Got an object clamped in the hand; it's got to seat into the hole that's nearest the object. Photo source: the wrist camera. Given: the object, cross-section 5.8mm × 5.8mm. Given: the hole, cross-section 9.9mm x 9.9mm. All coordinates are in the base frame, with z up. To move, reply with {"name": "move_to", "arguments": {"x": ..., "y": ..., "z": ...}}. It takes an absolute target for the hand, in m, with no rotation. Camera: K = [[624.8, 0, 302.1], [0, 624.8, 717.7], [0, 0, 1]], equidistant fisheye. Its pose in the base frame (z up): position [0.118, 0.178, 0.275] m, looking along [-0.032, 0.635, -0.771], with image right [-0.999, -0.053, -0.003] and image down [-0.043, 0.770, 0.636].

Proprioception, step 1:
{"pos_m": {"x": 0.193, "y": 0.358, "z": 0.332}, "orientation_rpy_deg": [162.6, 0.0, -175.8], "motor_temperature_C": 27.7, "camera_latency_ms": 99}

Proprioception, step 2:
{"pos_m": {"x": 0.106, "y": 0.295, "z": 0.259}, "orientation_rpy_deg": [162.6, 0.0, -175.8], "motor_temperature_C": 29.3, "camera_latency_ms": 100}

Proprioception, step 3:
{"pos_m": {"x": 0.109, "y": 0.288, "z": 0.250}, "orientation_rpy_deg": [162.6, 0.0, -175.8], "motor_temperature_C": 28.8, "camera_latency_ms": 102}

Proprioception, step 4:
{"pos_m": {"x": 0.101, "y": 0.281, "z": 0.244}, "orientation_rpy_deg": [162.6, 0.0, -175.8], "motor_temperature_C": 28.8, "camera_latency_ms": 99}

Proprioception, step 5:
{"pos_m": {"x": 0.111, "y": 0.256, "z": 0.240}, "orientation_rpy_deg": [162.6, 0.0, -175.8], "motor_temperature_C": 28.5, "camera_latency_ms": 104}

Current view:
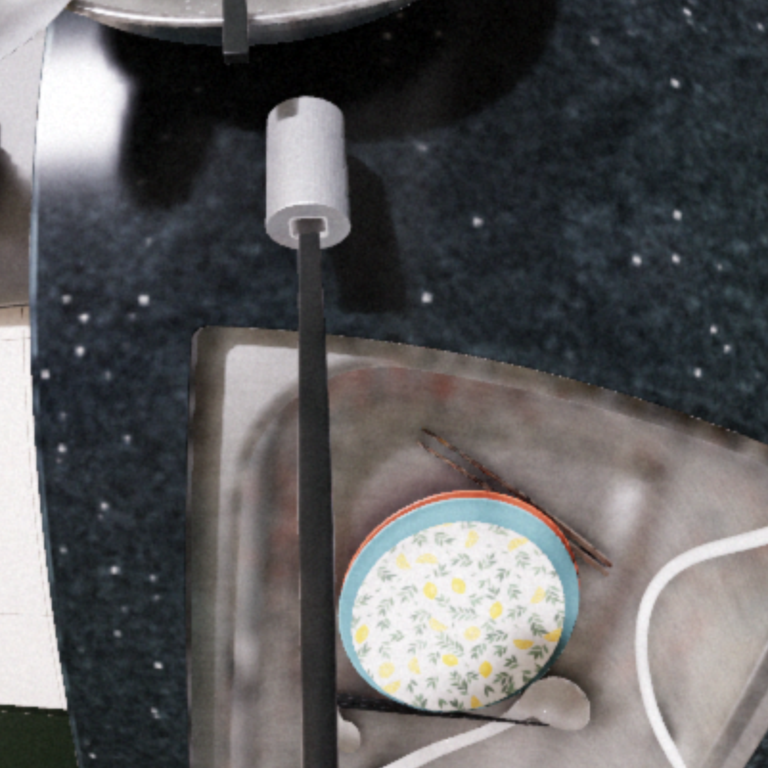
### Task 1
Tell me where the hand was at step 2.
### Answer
{"x": 0.106, "y": 0.295, "z": 0.259}
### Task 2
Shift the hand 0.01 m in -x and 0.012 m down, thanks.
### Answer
{"name": "move_to", "arguments": {"x": 0.101, "y": 0.256, "z": 0.228}}
